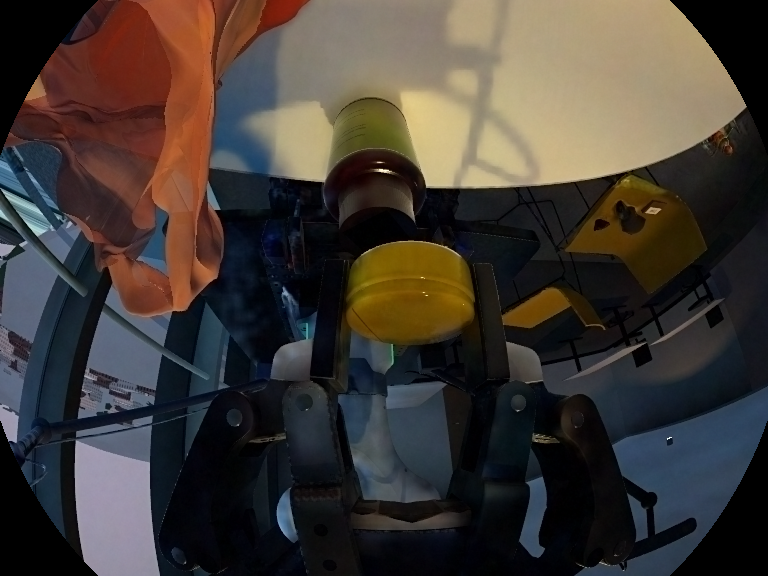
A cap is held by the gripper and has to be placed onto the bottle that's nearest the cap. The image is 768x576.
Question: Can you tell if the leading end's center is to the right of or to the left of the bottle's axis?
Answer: Right
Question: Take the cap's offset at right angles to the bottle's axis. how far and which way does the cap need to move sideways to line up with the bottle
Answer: 9.9 mm left
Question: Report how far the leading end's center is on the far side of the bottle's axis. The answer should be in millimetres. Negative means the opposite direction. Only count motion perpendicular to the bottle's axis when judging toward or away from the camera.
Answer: -8.1
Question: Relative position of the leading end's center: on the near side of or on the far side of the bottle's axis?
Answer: Near side
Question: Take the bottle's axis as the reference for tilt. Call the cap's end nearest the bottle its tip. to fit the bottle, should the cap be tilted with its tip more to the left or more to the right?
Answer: left
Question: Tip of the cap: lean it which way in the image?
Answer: Left
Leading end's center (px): [409, 280]
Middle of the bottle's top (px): [378, 235]
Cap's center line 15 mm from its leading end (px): [410, 321]
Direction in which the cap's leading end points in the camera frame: [0.04, -0.86, 0.51]
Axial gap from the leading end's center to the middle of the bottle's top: 28.7 mm
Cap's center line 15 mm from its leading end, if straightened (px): [415, 321]
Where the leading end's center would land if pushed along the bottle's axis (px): [400, 219]
